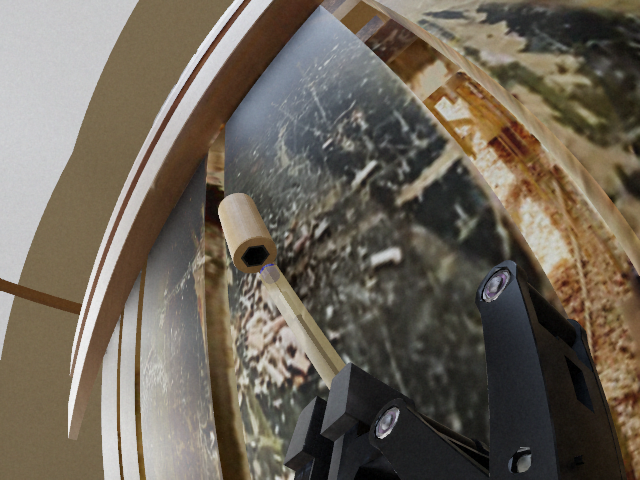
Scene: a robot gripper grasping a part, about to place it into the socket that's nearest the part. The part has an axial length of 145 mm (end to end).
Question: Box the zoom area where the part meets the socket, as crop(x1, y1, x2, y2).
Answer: crop(200, 190, 360, 350)
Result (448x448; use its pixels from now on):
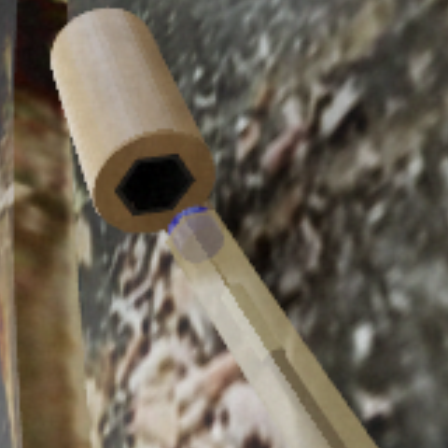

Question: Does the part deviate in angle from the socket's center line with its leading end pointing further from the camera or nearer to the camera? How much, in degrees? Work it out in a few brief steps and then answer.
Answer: If it were straight, the part would be seen about 45° from end-on
It's seen about 48° from end-on
Its rear end leans 48 - 45 = 3° further from the camera, so its leading end points nearer to the camera
=> 3° nearer

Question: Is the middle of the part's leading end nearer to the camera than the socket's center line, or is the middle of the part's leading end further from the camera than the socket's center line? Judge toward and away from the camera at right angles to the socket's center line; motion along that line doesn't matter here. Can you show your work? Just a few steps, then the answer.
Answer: Leading end at (189, 223), socket at (155, 185)
Gap along the axis ≈ 15.5 mm
Pushed straight in, it lands at (156, 147)
Its miss has a component of 34.9 px nearer to the camera
Scale that way ≈ 5.75 px/mm
Offset = 34.9 / 5.75 = 6.1 mm
=> Nearer

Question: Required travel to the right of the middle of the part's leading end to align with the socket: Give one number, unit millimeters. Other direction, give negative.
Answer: -2.1

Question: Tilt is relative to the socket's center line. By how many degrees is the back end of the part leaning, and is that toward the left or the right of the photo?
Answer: 6°, toward the right.

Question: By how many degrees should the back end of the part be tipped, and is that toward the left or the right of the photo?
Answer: 6°, toward the left.

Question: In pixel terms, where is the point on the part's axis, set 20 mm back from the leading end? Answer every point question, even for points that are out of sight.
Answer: (265, 344)

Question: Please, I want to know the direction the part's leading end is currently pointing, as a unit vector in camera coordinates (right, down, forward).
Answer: [-0.50, -0.57, 0.66]

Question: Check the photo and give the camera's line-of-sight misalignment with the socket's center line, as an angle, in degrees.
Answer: 42

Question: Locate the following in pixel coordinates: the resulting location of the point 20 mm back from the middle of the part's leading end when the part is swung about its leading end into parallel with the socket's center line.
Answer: (246, 348)
